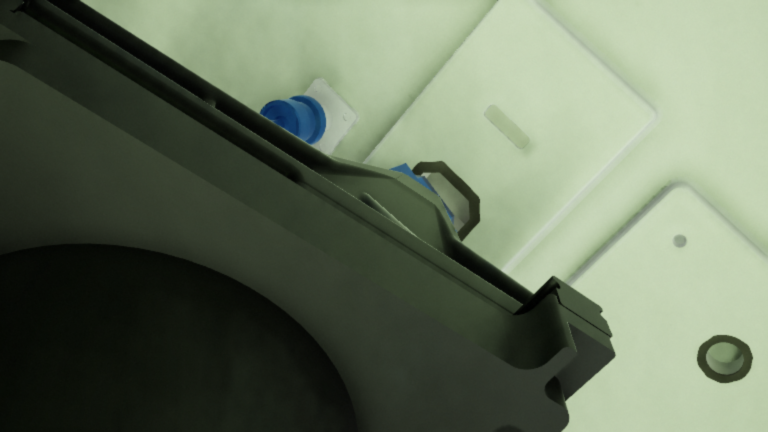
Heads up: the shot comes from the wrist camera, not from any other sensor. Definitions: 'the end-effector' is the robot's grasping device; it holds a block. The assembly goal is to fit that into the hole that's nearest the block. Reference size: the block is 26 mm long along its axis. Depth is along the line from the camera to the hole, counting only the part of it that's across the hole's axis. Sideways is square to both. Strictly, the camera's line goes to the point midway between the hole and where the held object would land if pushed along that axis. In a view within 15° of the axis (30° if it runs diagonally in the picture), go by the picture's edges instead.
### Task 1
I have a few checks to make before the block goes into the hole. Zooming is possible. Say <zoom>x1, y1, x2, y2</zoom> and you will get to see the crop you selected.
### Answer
<zoom>380, 110, 510, 240</zoom>
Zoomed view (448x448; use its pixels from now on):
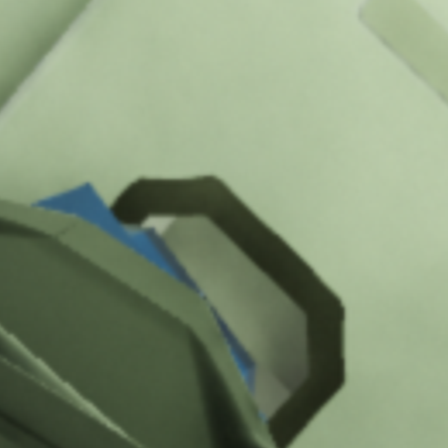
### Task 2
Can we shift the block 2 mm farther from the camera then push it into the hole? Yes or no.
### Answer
Yes. It's already straight, so go ahead.
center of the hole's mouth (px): (216, 308)
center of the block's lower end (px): (166, 327)
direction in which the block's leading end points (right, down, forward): [0.39, -0.18, 0.90]
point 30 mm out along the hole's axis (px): (79, 378)
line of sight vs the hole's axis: 21°
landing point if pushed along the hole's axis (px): (233, 293)
